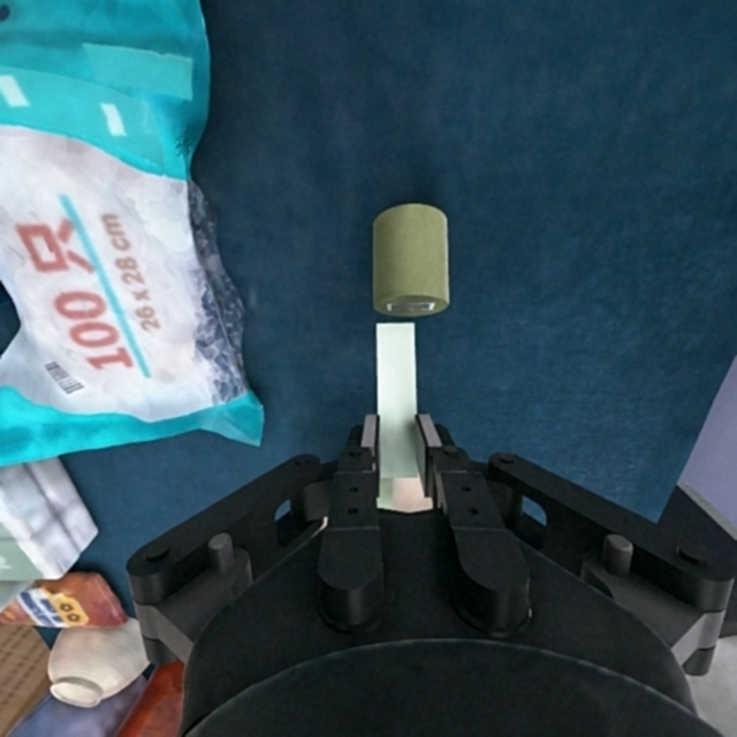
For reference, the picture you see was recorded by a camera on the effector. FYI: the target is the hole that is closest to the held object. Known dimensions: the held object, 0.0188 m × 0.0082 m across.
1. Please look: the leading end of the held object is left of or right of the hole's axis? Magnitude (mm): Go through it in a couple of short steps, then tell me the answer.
Leading end at [394, 325], hole at [410, 306]
Gap along the axis ≈ 10.3 mm
Pushed straight in, it lands at [394, 305]
Its miss has a component of 15.6 px left
Scale that way ≈ 1.91 px/mm
Offset = 15.6 / 1.91 = 8.2 mm
Answer: left, 8.2 mm

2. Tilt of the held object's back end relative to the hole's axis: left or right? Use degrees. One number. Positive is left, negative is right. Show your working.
Leading end at [394, 325]
50 mm back along its center line: [397, 422]
If it were straight, that would be at [395, 422]
The difference has a component of 1.5 px right
At about 2.0 px/mm, that's 1.5 / 2.0 = 0.8 mm
Its back end leans asin(0.8 / 50) = 1° that way, so its leading end points left
Answer: -1
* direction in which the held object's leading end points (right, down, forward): [-0.01, -0.99, 0.11]
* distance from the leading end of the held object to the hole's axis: 8.6 mm
